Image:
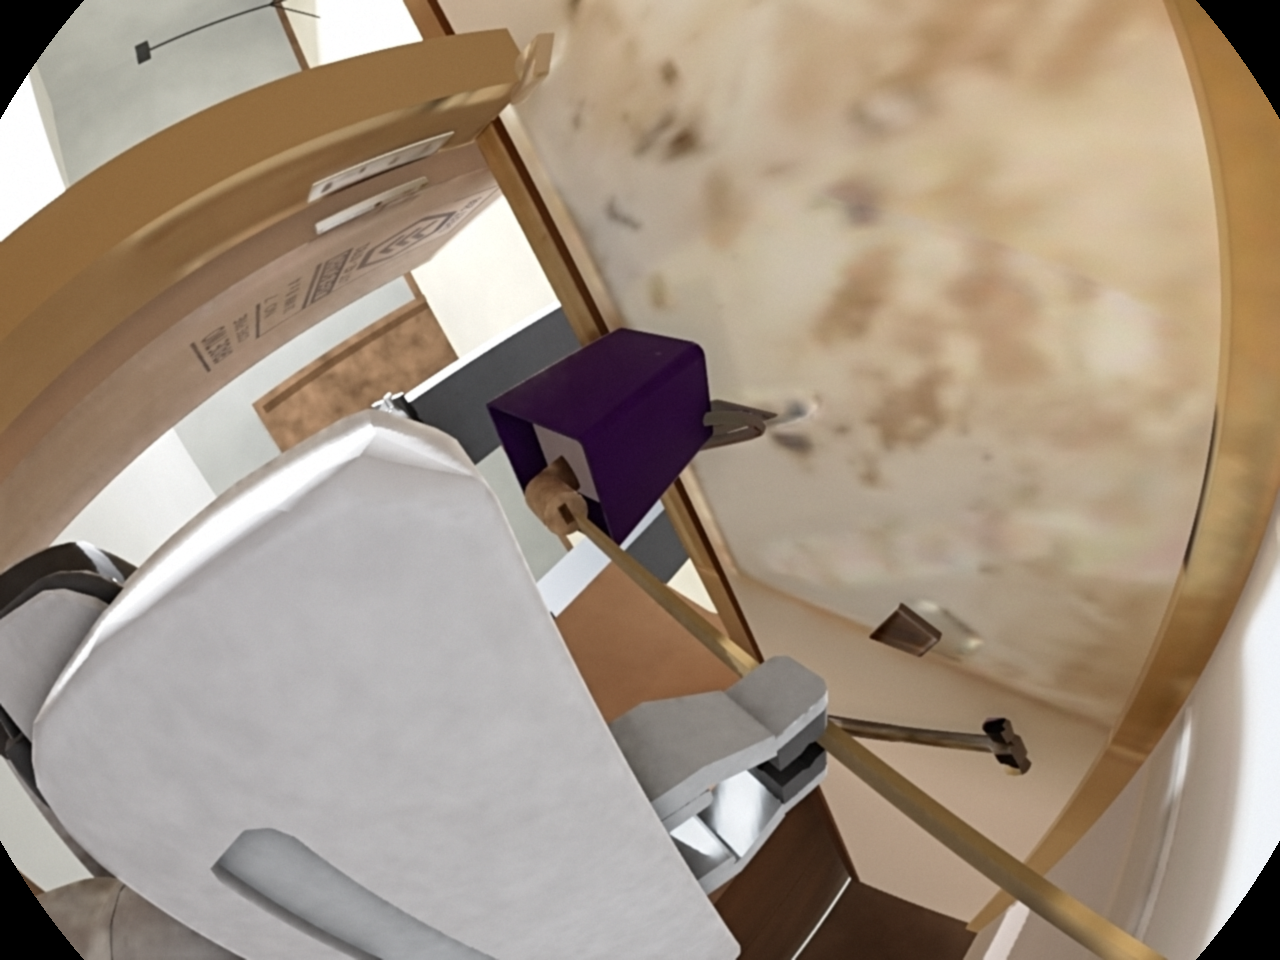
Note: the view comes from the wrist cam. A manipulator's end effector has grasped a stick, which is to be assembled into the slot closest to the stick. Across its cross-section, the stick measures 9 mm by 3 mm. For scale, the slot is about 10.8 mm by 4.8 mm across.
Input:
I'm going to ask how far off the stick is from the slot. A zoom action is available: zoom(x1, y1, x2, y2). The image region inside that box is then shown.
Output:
zoom(540, 480, 640, 580)
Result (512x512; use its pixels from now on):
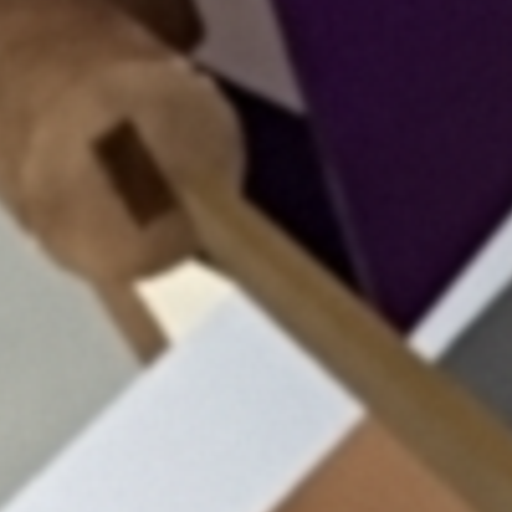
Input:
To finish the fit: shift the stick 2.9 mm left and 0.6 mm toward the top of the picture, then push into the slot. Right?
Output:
Not yet. Roll the stick 8° counterclockwise, as seen from its back end. Then make that move, and push it straight in.
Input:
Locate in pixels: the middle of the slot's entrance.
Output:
(134, 173)
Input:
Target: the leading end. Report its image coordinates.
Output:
(208, 215)
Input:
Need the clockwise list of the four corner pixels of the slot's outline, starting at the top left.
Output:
(87, 143), (129, 115), (180, 203), (139, 231)
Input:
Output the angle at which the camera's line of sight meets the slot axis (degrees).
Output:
27°
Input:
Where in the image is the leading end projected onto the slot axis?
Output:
(178, 214)
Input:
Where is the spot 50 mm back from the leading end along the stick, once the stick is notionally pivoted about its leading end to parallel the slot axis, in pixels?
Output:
(452, 428)
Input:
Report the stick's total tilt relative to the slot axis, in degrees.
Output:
1°
